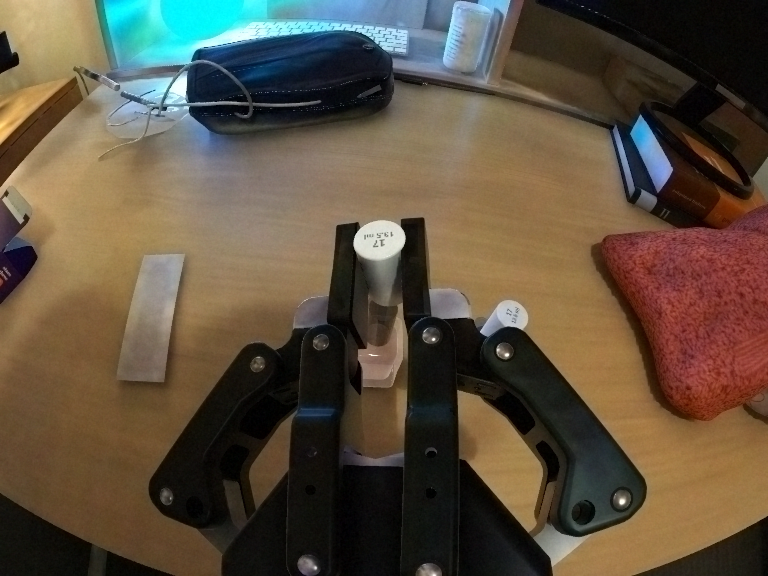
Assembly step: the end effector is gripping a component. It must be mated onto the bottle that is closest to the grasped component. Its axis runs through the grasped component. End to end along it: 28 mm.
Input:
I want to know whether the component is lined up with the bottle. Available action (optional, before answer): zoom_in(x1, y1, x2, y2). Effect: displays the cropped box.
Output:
zoom_in(310, 220, 470, 380)
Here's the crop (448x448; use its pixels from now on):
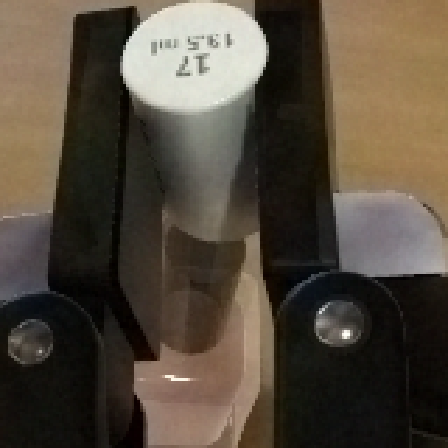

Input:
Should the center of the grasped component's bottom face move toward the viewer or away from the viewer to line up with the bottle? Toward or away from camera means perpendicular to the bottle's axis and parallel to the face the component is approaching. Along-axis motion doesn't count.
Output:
away

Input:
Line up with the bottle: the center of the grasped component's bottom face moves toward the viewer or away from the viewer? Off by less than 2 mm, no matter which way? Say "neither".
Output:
away

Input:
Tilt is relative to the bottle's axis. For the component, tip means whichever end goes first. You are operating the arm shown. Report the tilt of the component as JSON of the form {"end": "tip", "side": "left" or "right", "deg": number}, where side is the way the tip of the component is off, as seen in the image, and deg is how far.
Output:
{"end": "tip", "side": "right", "deg": 14}

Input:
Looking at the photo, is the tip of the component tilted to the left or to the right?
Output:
To the right.

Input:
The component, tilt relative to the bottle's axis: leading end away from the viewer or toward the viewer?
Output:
away

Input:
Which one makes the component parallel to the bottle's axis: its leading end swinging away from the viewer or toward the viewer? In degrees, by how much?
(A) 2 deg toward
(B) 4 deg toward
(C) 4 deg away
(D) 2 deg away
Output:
B

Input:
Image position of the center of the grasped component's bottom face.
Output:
[224, 186]

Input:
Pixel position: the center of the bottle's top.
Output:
[205, 247]

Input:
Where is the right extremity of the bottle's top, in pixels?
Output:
[246, 256]

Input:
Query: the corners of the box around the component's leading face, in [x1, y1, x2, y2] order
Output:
[161, 134, 289, 242]

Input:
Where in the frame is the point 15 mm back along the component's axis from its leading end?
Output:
[208, 118]

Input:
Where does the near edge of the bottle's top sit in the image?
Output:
[197, 282]

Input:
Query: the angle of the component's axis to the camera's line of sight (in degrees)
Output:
34

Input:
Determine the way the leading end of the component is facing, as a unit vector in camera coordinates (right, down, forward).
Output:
[0.14, 0.55, 0.82]

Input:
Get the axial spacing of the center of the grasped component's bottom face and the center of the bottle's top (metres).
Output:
0.027

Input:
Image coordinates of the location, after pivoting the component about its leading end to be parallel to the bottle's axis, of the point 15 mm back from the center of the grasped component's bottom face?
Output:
[240, 115]

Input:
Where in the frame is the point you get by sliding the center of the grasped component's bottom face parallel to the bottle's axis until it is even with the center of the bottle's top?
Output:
[202, 287]

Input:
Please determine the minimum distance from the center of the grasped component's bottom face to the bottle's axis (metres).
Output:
0.007
